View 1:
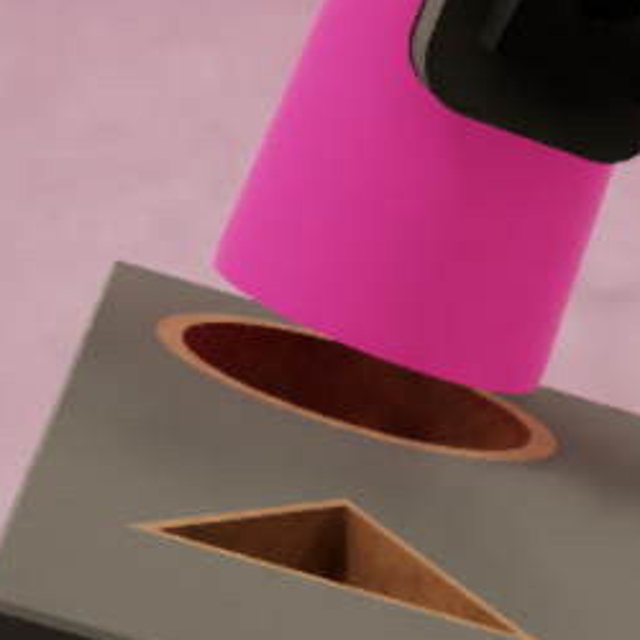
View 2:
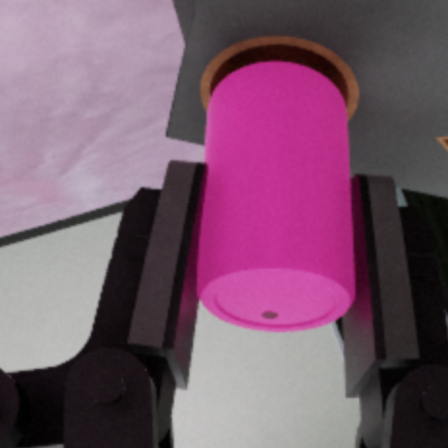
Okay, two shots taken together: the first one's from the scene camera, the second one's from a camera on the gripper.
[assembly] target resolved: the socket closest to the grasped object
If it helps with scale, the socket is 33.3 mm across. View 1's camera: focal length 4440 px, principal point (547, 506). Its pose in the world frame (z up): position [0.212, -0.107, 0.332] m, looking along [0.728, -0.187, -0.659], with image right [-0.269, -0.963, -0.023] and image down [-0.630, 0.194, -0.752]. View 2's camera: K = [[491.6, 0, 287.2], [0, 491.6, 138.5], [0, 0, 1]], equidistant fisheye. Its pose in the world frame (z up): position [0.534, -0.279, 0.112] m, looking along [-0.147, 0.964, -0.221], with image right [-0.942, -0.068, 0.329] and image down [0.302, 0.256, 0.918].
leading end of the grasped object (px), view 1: (375, 322)
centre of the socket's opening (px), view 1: (357, 385)
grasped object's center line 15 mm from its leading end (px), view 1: (436, 168)
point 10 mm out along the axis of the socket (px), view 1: (389, 280)
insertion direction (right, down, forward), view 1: [-0.29, 0.93, 0.22]
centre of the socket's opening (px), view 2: (279, 97)
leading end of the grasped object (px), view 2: (277, 116)
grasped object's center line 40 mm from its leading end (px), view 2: (271, 269)
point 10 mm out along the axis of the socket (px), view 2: (277, 129)
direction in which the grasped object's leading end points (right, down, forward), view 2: [0.01, -0.71, 0.70]
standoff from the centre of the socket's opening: 6.0 mm
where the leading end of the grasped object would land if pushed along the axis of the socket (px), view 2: (278, 97)
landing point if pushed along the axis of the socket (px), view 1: (357, 384)
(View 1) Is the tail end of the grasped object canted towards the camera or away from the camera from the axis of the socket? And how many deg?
away, 1°
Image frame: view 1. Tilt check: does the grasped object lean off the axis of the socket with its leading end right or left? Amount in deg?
left, 4°
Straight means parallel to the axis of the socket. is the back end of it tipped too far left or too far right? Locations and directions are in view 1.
right
